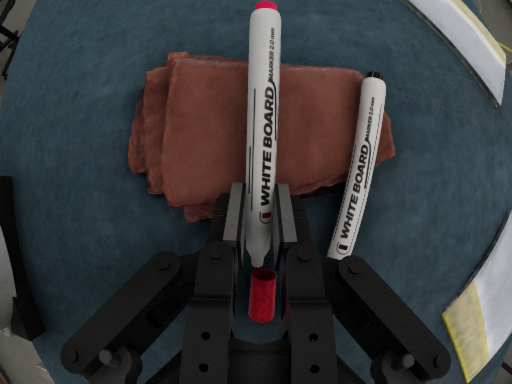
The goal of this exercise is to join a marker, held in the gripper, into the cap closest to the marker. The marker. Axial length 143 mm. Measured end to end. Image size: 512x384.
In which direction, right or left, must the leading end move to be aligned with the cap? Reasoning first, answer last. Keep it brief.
Leading end at [256, 272], cap at [263, 275]
Gap along the axis ≈ 3.0 mm
Pushed straight in, it lands at [256, 277]
Its miss has a component of 7.1 px left
Scale that way ≈ 1.72 px/mm
Offset = 7.1 / 1.72 = 4.1 mm
Answer: Right

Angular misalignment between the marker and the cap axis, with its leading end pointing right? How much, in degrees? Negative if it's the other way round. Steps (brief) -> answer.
Leading end at [256, 272]
50 mm back along its center line: [260, 187]
If it were straight, that would be at [260, 185]
The difference has a component of 0.4 px left
At about 2.01 px/mm, that's 0.4 / 2.01 = 0.2 mm
Its tail end leans asin(0.2 / 50) = 0° that way
Answer: 0

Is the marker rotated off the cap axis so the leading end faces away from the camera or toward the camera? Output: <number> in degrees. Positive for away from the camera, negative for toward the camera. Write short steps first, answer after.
If it were straight, the marker would be seen about 61° from end-on
It's seen about 54° from end-on
Its tail end leans 61 - 54 = 7° toward the camera, so its leading end points away from the camera
Answer: 7

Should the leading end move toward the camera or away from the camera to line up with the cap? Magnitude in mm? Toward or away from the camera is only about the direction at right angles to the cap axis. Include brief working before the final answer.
Leading end at [256, 272], cap at [263, 275]
Gap along the axis ≈ 3.0 mm
Pushed straight in, it lands at [256, 277]
Its miss has a component of 2.7 px toward the camera
Scale that way ≈ 0.84 px/mm
Offset = 2.7 / 0.84 = 3.2 mm
Answer: Away, 3.2 mm
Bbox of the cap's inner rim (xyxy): [252, 269, 274, 280]
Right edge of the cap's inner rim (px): [274, 275]
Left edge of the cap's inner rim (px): [252, 274]
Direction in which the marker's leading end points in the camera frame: [-0.03, 0.96, 0.27]
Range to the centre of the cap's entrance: 13.6 cm
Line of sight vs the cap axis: 61°
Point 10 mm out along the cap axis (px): [264, 259]
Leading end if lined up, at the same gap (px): [264, 270]
